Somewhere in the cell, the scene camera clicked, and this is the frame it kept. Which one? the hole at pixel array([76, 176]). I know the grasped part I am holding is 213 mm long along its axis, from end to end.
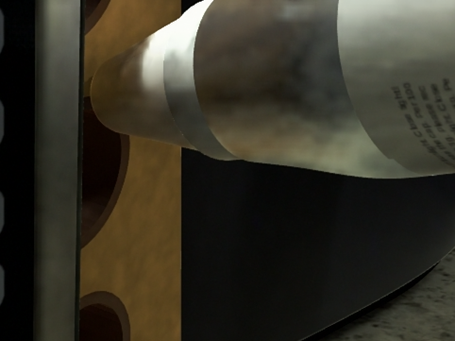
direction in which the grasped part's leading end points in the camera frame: [-0.71, 0.04, 0.70]

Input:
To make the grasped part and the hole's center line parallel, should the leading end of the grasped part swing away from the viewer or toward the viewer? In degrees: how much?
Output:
toward, 16 deg

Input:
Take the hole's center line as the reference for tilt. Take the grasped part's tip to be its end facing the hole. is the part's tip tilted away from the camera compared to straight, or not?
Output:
yes
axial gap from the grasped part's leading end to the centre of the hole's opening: 4.0 mm

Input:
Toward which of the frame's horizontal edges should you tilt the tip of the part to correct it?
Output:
Toward the top edge
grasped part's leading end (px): (112, 96)
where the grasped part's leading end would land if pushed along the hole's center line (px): (99, 92)
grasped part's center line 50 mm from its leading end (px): (265, 70)
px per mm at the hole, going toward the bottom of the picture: 4.1
